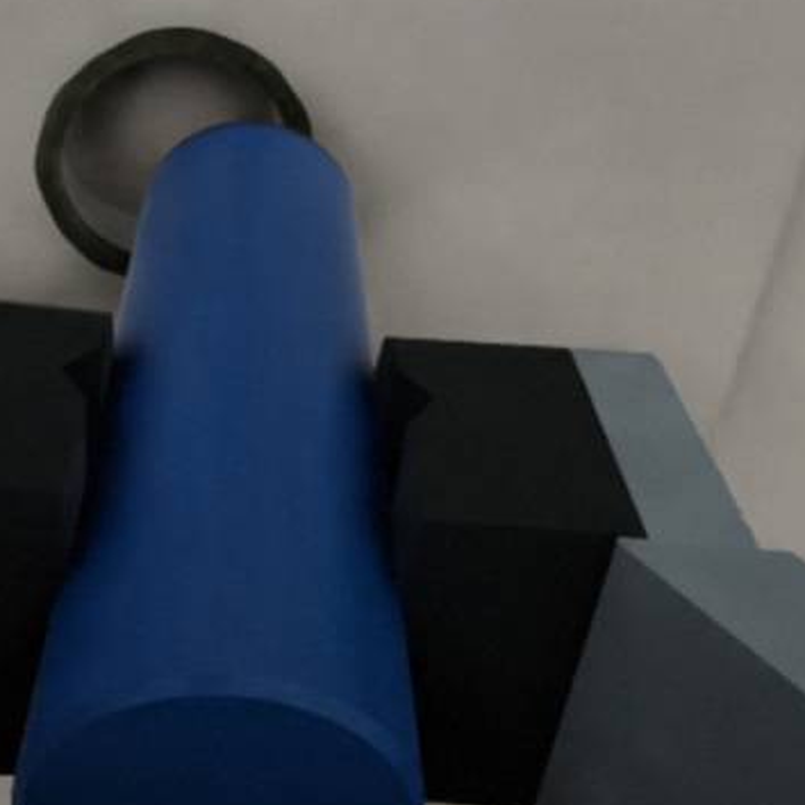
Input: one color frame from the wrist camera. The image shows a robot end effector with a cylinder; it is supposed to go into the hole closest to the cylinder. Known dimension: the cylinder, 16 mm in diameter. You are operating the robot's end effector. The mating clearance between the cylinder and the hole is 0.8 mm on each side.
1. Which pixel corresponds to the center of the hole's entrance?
(176, 162)
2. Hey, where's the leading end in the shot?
(249, 214)
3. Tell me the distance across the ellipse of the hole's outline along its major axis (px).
230 px
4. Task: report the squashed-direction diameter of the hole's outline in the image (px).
207 px
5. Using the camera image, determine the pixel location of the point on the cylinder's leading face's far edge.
(273, 301)
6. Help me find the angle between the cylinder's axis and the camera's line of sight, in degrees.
29°
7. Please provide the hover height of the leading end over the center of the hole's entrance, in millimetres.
5.2 mm
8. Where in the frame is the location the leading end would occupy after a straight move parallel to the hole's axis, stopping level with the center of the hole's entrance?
(239, 185)
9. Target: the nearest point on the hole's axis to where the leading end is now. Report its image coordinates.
(183, 191)
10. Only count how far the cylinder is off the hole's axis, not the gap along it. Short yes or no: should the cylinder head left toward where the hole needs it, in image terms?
Yes
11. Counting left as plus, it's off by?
-4.3 mm
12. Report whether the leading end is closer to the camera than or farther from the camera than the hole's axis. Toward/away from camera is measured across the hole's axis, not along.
farther
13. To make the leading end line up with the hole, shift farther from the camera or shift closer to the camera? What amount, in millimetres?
closer, 3.4 mm
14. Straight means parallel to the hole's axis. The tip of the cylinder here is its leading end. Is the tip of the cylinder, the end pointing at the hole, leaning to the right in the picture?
Yes
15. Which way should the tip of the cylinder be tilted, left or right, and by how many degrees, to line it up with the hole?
Left, 10 degrees
